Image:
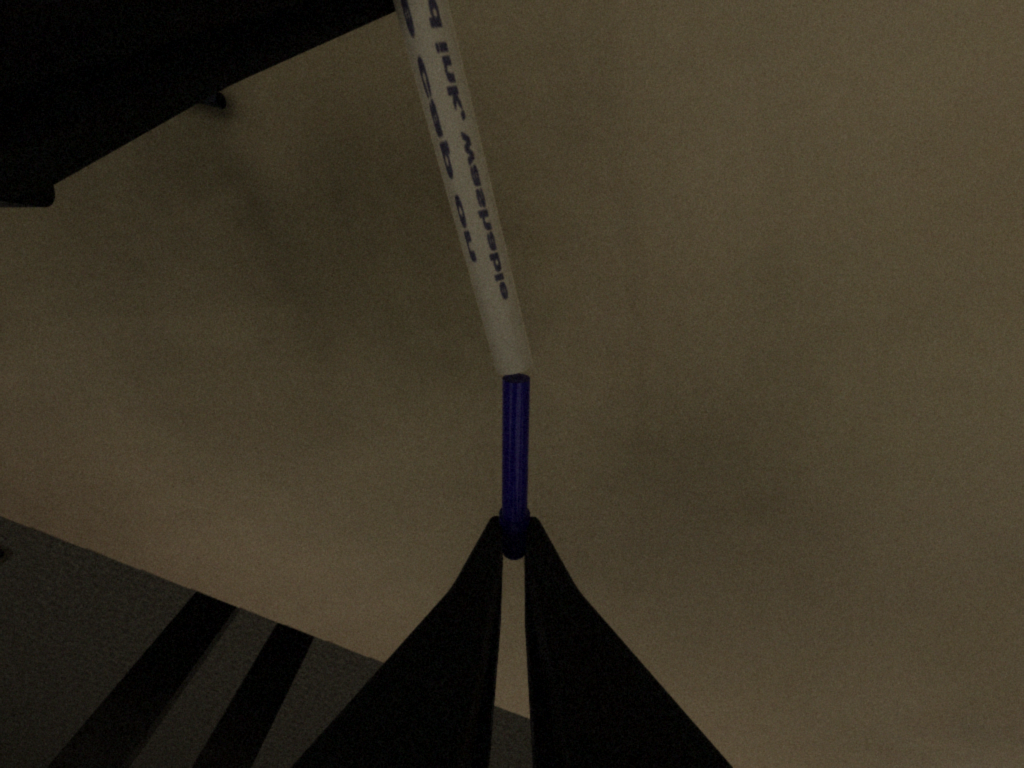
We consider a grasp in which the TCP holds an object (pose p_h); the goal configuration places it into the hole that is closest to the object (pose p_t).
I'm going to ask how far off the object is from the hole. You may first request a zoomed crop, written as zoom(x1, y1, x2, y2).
zoom(460, 320, 640, 500)
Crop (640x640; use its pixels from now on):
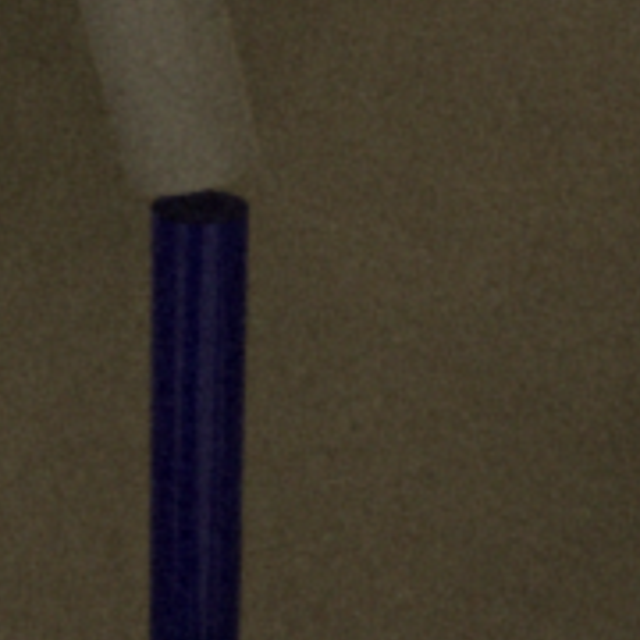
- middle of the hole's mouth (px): (194, 166)
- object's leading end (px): (199, 206)
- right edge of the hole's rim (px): (248, 152)
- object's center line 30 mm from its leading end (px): (195, 611)
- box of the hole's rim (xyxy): [140, 143, 248, 190]
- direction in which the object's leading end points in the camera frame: [0.01, -0.93, -0.38]
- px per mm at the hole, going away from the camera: 5.8
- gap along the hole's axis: 2.0 mm
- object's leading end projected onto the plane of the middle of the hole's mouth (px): (192, 176)
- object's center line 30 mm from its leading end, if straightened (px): (299, 592)
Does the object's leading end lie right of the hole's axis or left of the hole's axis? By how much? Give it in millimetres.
left, 0.3 mm
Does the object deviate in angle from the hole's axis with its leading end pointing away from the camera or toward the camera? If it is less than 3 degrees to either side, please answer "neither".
neither
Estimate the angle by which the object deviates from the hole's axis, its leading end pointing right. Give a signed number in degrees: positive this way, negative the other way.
14
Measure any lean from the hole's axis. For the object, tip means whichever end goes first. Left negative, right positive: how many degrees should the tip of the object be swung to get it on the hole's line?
-14°
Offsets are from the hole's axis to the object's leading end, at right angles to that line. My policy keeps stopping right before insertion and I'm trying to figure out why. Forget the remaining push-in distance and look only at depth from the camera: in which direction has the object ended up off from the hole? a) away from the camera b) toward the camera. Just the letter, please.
b
